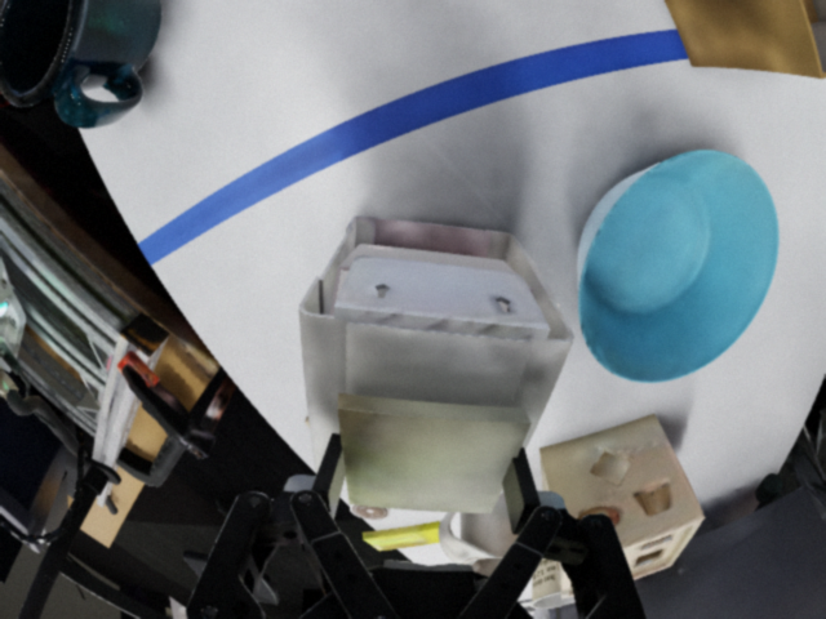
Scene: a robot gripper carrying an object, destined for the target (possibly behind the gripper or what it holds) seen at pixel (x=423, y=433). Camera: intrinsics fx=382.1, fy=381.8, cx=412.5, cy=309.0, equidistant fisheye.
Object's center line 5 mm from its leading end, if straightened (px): (425, 465)
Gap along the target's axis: 4.6 mm
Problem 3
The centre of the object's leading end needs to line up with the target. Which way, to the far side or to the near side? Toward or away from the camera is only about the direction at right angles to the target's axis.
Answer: Near side
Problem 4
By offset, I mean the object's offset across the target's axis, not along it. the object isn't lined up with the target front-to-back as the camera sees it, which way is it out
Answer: back, away from the camera
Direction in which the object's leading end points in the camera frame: [0.03, -0.54, 0.84]
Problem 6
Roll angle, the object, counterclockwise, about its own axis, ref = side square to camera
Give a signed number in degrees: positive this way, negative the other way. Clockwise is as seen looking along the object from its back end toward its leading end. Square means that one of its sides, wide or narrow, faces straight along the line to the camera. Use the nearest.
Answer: -4
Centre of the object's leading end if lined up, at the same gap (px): (423, 440)
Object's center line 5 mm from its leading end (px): (425, 465)
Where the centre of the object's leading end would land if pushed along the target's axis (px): (425, 450)
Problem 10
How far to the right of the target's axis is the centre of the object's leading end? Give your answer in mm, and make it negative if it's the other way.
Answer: 0.9
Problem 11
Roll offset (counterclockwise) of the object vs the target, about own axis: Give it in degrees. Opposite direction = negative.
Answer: 2
